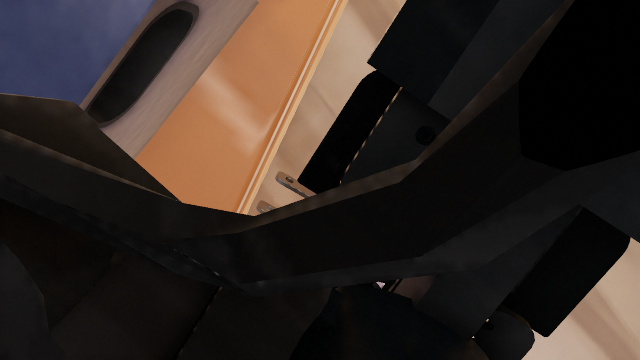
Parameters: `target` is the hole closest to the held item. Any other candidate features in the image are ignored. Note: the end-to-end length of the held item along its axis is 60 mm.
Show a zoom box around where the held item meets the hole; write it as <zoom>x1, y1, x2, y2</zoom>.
<zoom>10, 0, 320, 310</zoom>
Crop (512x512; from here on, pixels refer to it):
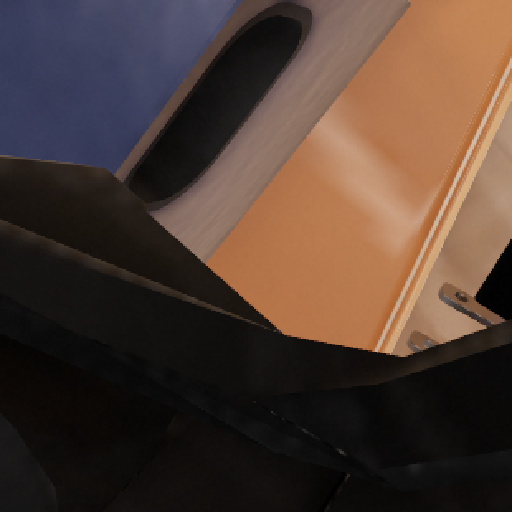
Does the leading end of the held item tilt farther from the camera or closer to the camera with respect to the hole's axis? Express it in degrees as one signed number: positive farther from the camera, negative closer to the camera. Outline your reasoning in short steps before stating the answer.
If it were straight, the held item would be seen about 91° from end-on
It's seen about 97° from end-on
Its back end leans 97 - 91 = 6° farther from the camera, so its leading end points closer to the camera
Answer: -6
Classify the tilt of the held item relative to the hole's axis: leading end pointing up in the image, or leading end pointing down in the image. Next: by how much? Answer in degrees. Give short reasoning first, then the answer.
Leading end at (424, 313)
10 mm back along its center line: (467, 337)
If it were straight, that would be at (461, 346)
The difference has a component of 10.1 px up in the image
At about 5.01 px/mm, that's 10.1 / 5.01 = 2.0 mm
Its back end leans asin(2.0 / 10) = 12° that way, so its leading end points down in the image
Answer: Down, 12 degrees
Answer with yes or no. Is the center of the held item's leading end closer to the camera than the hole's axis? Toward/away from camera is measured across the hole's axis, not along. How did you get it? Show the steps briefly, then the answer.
Leading end at (424, 313), hole at (216, 113)
Gap along the axis ≈ 53.4 mm
Pushed straight in, it lands at (216, 132)
Its miss has a component of 12.2 px farther from the camera
Scale that way ≈ 1.66 px/mm
Offset = 12.2 / 1.66 = 7.3 mm
Answer: No
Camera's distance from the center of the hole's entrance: 17.1 cm
